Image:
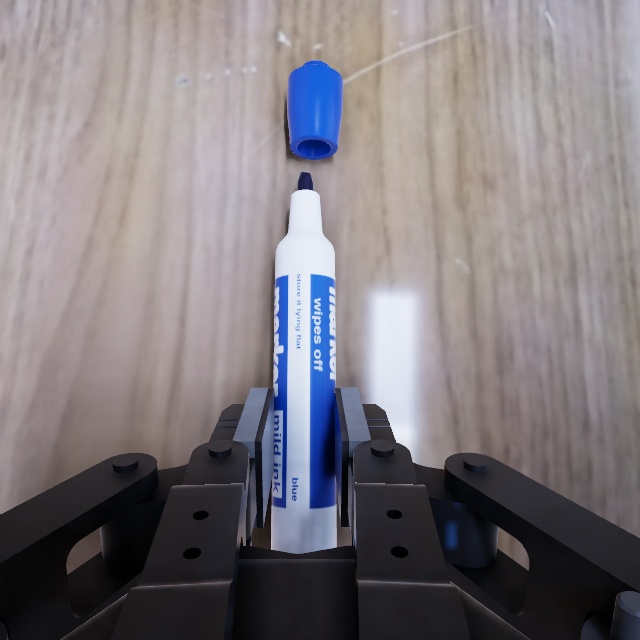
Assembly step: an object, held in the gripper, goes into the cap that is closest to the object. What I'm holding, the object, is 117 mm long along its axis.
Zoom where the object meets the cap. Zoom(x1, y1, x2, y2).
zoom(220, 90, 400, 270)
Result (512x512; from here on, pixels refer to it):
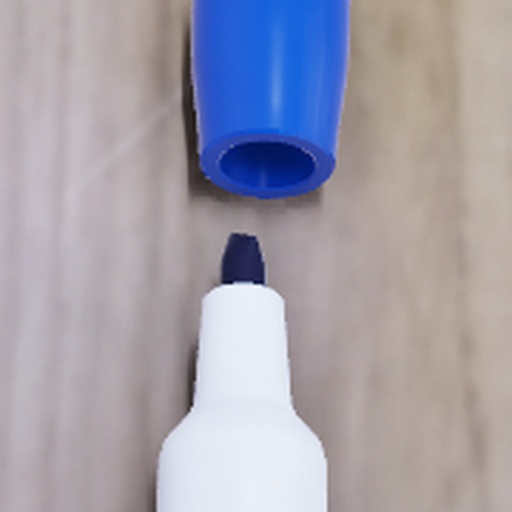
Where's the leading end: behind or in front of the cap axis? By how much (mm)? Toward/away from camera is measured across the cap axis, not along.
0 mm
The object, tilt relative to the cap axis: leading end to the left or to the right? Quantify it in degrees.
Left, 1°
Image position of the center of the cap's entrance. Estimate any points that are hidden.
(267, 167)
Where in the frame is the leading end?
(238, 227)
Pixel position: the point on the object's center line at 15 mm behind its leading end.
(237, 356)
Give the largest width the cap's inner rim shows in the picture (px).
95 px
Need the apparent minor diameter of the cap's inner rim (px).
47 px
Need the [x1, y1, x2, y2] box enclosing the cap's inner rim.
[220, 143, 315, 190]
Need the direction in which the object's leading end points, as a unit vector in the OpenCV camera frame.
[0.00, -0.98, 0.18]
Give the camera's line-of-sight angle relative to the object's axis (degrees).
64°
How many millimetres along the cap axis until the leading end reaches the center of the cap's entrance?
8 mm
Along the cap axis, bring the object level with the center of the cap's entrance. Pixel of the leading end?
(240, 165)
